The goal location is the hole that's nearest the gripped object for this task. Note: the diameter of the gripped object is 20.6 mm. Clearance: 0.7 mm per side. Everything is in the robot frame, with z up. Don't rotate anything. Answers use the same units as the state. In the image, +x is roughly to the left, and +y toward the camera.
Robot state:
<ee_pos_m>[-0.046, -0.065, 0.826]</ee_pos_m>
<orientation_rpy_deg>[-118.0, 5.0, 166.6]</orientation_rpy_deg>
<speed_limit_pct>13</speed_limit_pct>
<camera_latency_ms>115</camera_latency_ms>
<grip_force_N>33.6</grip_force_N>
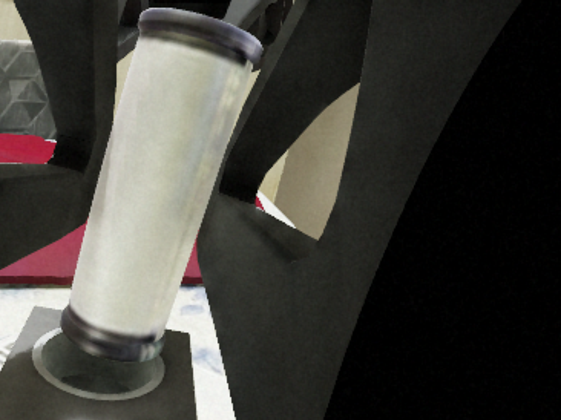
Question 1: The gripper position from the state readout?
[-0.046, -0.065, 0.826]
